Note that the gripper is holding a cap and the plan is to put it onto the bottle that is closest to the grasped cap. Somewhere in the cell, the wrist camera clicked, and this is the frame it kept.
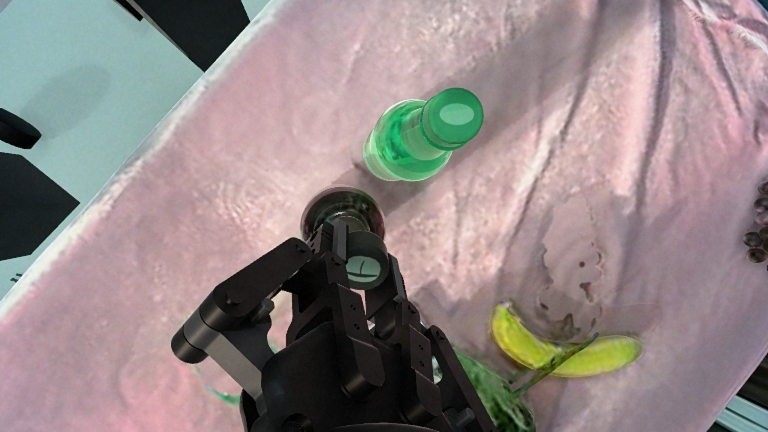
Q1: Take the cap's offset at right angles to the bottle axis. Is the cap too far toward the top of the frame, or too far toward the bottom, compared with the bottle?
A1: Too far toward the bottom
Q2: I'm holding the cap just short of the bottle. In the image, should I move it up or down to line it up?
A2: up
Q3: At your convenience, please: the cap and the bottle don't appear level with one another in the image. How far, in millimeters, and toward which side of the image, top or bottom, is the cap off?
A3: Toward the bottom, 4.5 mm
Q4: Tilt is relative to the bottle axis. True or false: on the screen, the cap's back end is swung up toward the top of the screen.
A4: False
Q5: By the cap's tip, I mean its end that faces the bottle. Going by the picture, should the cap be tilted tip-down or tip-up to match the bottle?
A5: tip-down
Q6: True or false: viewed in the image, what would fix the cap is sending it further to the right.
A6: False
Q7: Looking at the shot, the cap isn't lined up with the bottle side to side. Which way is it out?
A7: Right
